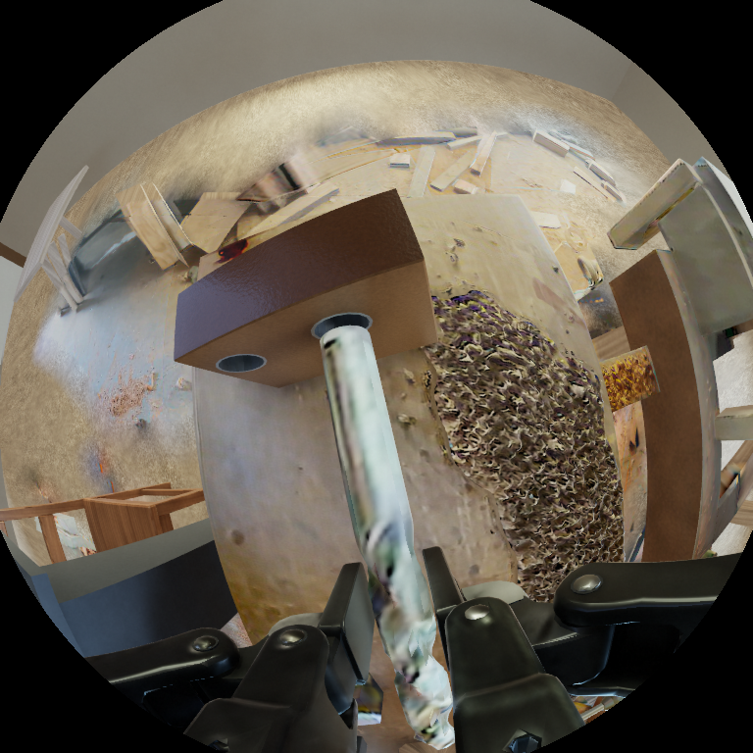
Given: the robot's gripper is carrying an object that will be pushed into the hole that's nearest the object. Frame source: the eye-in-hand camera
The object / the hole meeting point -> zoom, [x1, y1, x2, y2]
[220, 300, 470, 550]
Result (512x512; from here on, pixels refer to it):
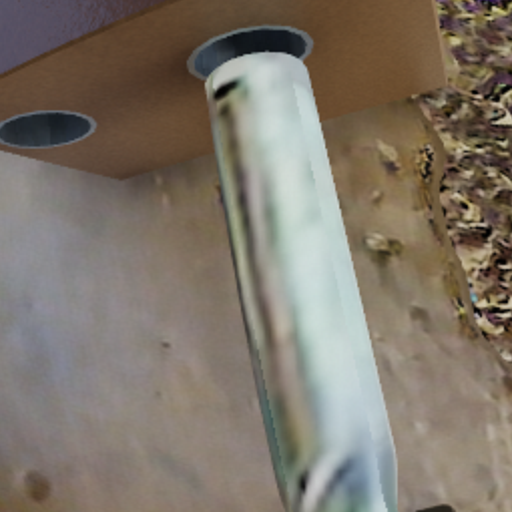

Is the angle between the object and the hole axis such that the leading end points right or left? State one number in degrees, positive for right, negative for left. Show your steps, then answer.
Leading end at (256, 80)
50 mm back along its center line: (315, 377)
If it were straight, that would be at (317, 373)
The difference has a component of 2.7 px left
At about 6.53 px/mm, that's 2.7 / 6.53 = 0.4 mm
Its back end leans asin(0.4 / 50) = 0° that way
Final answer: 0

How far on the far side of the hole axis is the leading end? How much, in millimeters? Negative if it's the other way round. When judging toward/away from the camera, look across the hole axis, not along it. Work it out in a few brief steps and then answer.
Leading end at (256, 80), hole at (250, 56)
Gap along the axis ≈ 4.9 mm
Pushed straight in, it lands at (251, 55)
Its miss has a component of 0.7 px toward the camera
Scale that way ≈ 2.32 px/mm
Offset = 0.7 / 2.32 = 0.3 mm
Final answer: -0.3

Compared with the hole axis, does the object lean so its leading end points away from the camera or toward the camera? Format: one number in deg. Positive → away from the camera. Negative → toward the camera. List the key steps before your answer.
If it were straight, the object would be seen about 68° from end-on
It's seen about 60° from end-on
Its back end leans 68 - 60 = 8° toward the camera, so its leading end points away from the camera
Final answer: 8

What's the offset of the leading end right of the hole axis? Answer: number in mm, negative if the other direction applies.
0.2
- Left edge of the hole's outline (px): (194, 67)
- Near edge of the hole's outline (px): (245, 31)
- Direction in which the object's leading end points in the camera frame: [-0.21, -0.91, 0.36]
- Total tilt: 8°
